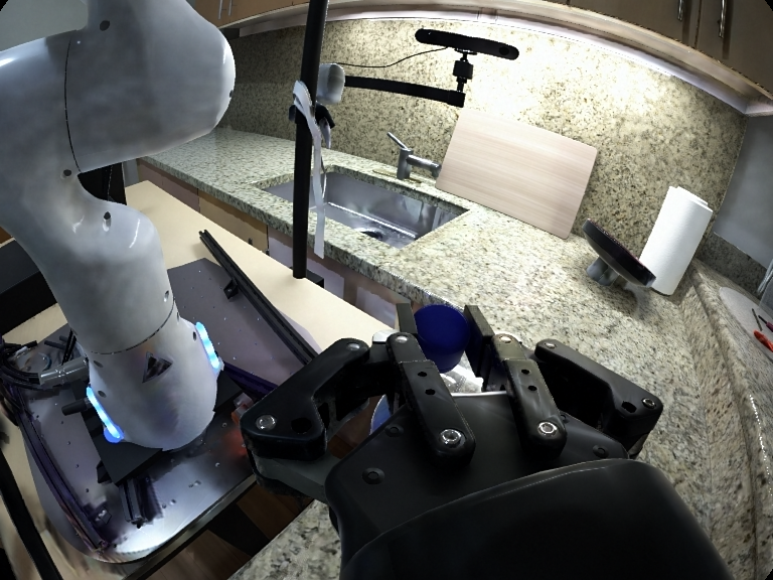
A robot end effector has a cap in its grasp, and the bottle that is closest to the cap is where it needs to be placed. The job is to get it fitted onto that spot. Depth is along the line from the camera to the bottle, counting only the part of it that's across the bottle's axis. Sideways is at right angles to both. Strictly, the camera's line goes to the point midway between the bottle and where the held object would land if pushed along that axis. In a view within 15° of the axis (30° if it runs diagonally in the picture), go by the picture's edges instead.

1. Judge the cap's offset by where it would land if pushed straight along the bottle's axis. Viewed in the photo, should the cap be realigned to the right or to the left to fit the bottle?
Right
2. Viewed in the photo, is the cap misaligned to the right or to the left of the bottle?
Left
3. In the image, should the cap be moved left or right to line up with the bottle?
Right
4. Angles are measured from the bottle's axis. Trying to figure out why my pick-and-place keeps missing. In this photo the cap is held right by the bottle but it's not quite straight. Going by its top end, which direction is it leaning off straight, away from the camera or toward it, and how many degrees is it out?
Toward the camera, 12°
